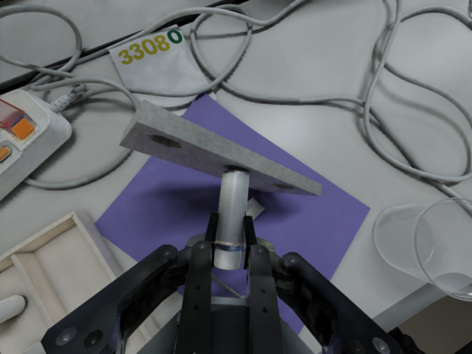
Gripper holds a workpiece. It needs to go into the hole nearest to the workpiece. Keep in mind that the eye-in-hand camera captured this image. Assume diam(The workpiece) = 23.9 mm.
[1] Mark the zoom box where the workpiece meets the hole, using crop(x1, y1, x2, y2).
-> crop(170, 150, 300, 280)
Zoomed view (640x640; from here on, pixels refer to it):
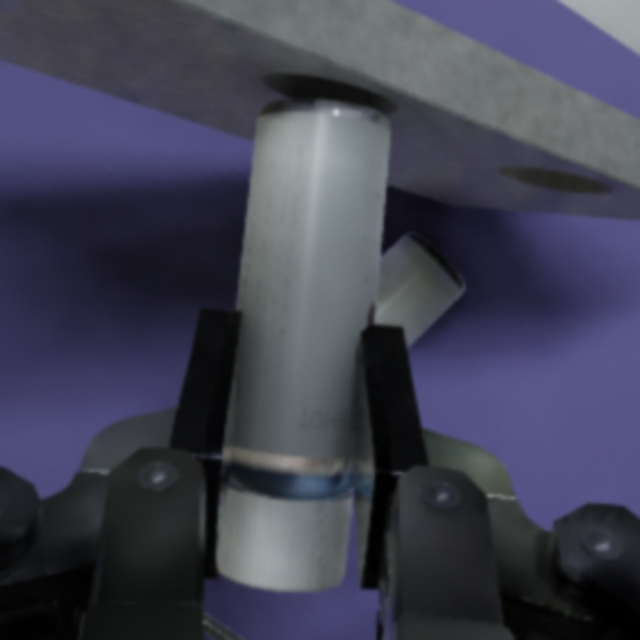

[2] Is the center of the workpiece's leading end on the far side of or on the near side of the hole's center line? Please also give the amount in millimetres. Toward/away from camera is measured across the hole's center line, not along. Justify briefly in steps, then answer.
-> Leading end at (325, 111), hole at (329, 95)
Gap along the axis ≈ 3.0 mm
Pushed straight in, it lands at (328, 95)
Its miss has a component of 0.7 px to the far side
Scale that way ≈ 1.14 px/mm
Offset = 0.7 / 1.14 = 0.6 mm
Answer: 0.6 mm to the far side

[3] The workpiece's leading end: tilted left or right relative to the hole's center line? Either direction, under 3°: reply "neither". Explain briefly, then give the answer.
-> Leading end at (325, 111)
50 mm back along its center line: (297, 399)
If it were straight, that would be at (263, 393)
The difference has a component of 34.4 px right
At about 5.89 px/mm, that's 34.4 / 5.89 = 5.8 mm
Its tail end leans asin(5.8 / 50) = 7° that way, so its leading end points left
Answer: left

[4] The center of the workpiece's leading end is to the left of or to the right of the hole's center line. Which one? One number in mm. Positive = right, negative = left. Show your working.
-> Leading end at (325, 111), hole at (329, 95)
Gap along the axis ≈ 3.0 mm
Pushed straight in, it lands at (328, 95)
Its miss has a component of 0.3 px left
Scale that way ≈ 5.57 px/mm
Offset = 0.3 / 5.57 = 0.1 mm
Answer: -0.1
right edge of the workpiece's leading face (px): (390, 118)
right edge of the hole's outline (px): (397, 110)
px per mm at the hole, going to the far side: 1.1
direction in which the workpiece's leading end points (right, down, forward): [0.10, -0.98, 0.19]
